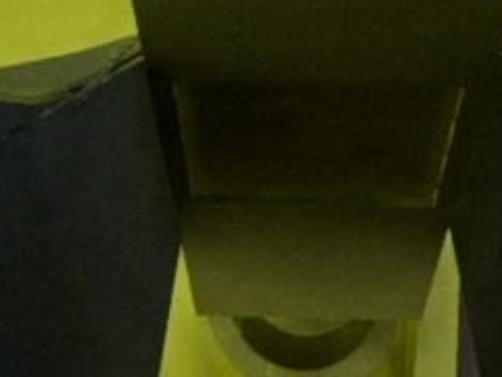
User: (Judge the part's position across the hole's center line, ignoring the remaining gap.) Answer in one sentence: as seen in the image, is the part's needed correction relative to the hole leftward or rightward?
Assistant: Its needed correction is leftward.

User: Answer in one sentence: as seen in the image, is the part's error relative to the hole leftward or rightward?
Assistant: Its error is rightward.

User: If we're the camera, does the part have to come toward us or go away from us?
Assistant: toward us
